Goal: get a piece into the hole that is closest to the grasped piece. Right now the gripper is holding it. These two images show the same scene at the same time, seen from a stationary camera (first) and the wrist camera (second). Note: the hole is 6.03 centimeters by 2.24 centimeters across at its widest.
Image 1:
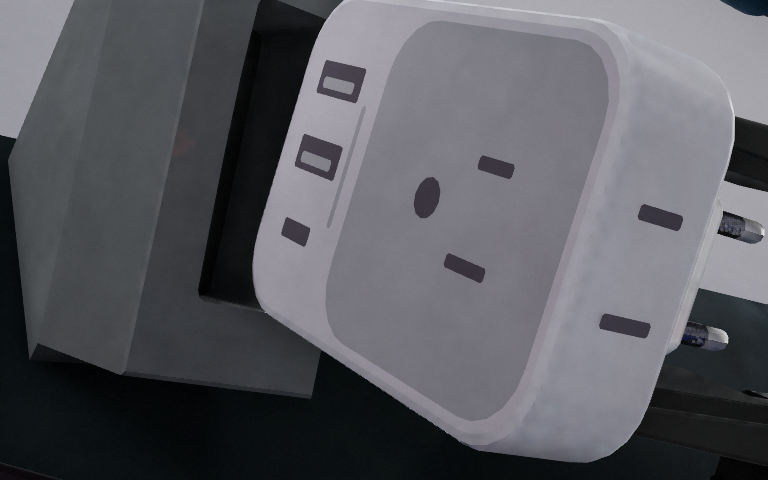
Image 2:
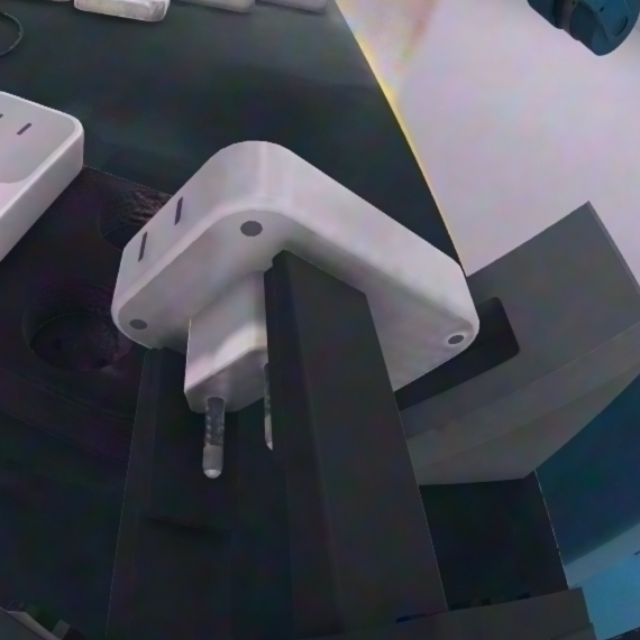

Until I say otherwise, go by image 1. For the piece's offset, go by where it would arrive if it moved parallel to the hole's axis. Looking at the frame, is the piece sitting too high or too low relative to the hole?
Too high
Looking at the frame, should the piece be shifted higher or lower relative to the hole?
Lower
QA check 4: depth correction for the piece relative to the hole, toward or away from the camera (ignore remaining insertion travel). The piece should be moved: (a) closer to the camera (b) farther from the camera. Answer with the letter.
a
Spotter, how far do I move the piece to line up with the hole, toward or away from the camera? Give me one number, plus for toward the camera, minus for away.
+1.5 mm
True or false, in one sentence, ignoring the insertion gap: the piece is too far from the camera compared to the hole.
True, it is too far from the camera.
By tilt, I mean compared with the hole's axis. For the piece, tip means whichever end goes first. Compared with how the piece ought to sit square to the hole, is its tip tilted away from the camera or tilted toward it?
Away from the camera
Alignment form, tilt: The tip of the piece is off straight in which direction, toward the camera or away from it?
The tip is off straight by 7.5° away from the camera.
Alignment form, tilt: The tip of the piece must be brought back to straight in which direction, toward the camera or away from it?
The tip must be brought back 7.5° toward the camera.
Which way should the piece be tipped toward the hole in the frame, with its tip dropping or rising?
dropping
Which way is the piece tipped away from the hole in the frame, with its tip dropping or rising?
rising
